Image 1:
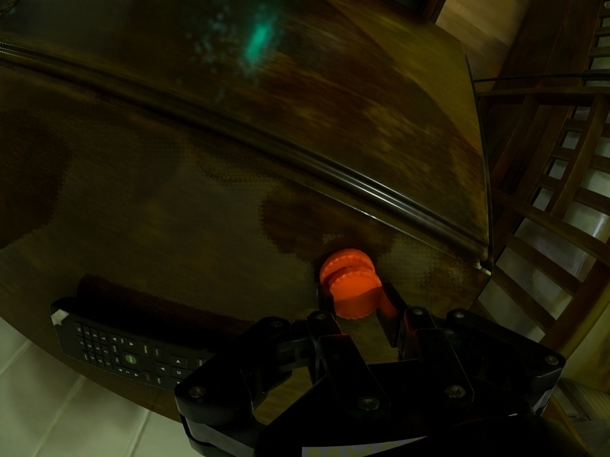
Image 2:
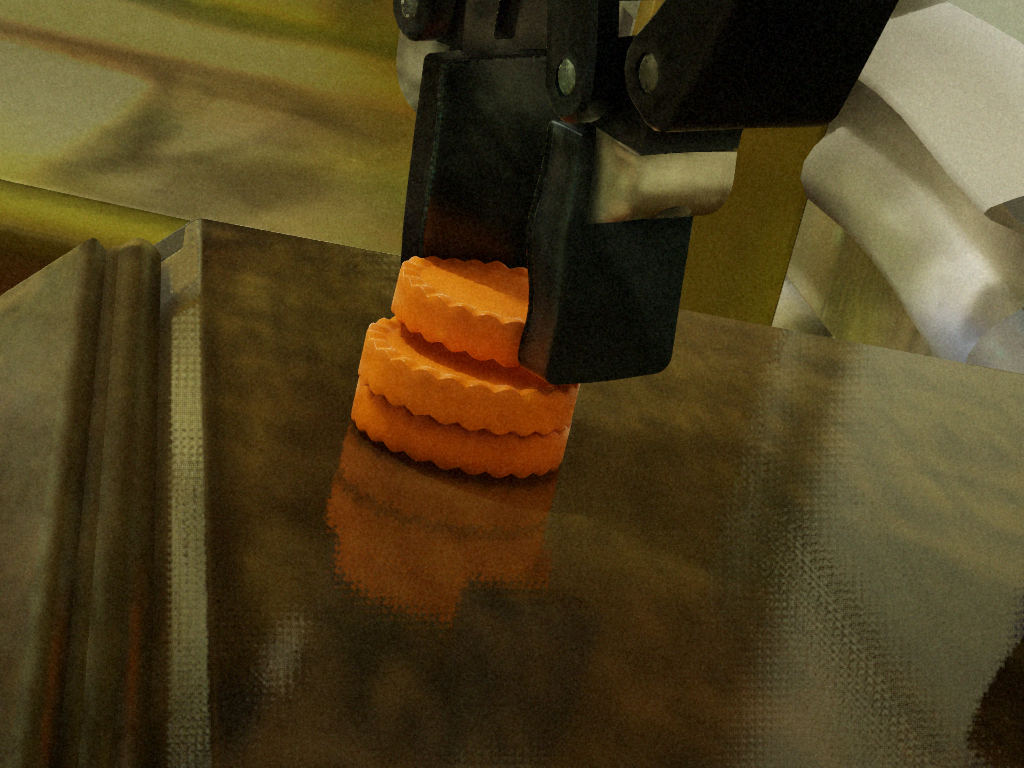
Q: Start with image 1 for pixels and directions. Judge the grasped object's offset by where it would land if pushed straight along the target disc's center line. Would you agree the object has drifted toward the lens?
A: No
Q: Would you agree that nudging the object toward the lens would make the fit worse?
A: No
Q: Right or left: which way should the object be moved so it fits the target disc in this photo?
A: left
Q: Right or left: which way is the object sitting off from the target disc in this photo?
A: right
